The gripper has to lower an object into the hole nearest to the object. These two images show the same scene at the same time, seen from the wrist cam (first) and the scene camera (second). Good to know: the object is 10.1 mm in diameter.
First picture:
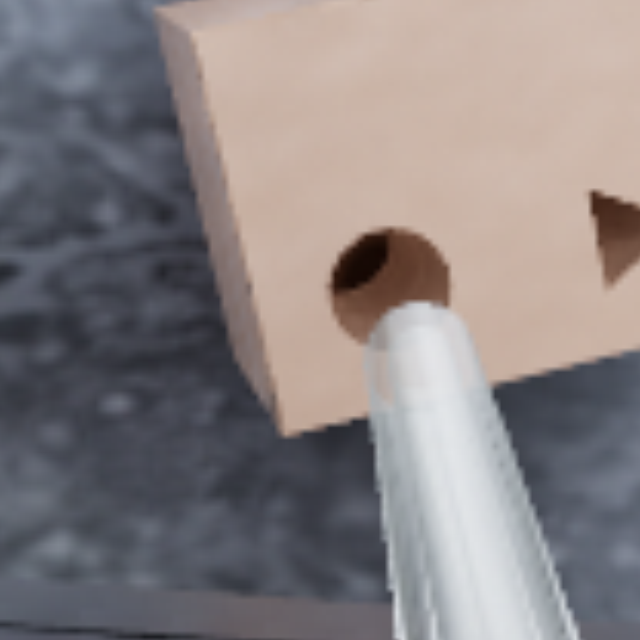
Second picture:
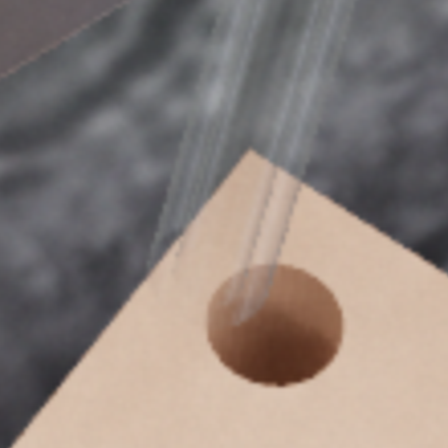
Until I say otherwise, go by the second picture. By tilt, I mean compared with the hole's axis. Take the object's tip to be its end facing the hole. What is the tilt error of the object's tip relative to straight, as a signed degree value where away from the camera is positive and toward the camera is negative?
-6.2°
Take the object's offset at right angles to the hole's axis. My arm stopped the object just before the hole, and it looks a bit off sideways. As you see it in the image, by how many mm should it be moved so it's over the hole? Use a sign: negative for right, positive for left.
-6.0 mm
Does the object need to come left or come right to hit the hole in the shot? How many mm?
Right, 6.0 mm
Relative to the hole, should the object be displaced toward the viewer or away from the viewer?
Toward the viewer
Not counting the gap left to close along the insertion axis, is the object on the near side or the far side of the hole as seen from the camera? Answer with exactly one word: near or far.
far
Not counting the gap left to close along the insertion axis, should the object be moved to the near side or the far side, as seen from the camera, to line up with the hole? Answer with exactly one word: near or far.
near
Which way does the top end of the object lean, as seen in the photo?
Right
